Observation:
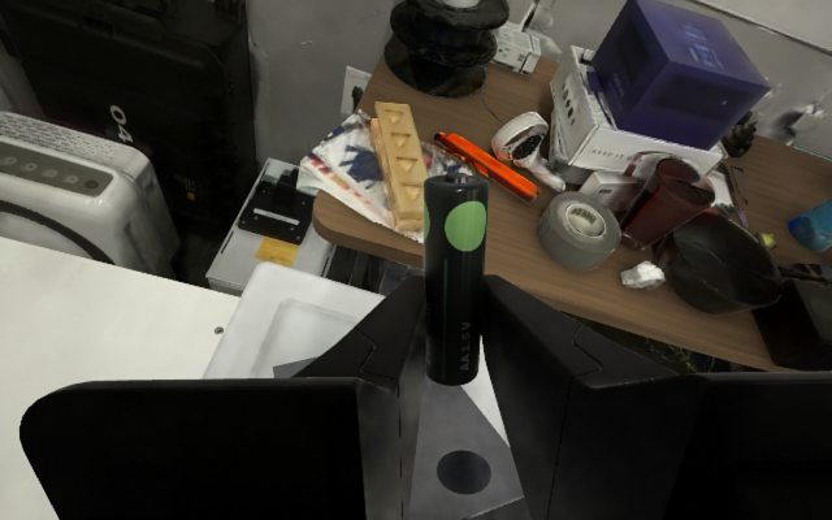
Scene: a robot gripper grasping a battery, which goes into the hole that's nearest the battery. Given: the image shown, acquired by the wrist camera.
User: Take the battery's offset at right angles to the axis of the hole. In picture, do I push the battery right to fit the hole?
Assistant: Yes

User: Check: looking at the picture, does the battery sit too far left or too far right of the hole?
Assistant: Too far left

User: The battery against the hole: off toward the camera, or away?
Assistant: away

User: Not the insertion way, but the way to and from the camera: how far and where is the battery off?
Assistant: 3 mm too far from the camera
